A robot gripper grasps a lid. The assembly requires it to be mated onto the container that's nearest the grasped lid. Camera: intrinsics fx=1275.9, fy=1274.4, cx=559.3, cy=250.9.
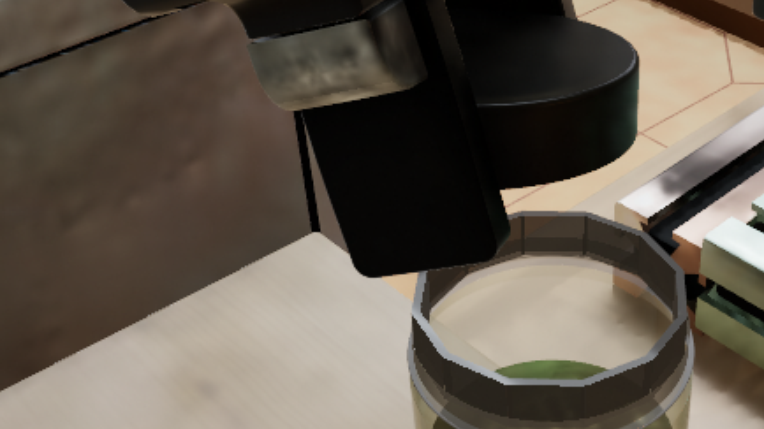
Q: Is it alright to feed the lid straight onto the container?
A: No. Swing the lid's top 12.4 degrees toward the viewer, pivoting on its lower end. Move the lid 11.1 mm to the right and 11.8 mm toward the viewer. Then slide it straight on.

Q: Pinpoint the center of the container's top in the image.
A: x=549, y=291

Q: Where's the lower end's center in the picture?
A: x=474, y=129

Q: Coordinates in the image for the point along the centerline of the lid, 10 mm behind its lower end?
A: x=473, y=67

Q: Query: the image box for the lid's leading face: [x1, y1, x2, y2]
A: [308, 78, 636, 192]

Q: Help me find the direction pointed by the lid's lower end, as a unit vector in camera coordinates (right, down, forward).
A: [-0.02, 0.90, 0.43]

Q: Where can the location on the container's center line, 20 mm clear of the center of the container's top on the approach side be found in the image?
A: x=548, y=189

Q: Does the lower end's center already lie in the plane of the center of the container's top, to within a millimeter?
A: no

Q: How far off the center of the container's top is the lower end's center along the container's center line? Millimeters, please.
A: 23.5 mm

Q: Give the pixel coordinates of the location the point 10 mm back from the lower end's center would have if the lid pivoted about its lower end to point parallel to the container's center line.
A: x=471, y=73
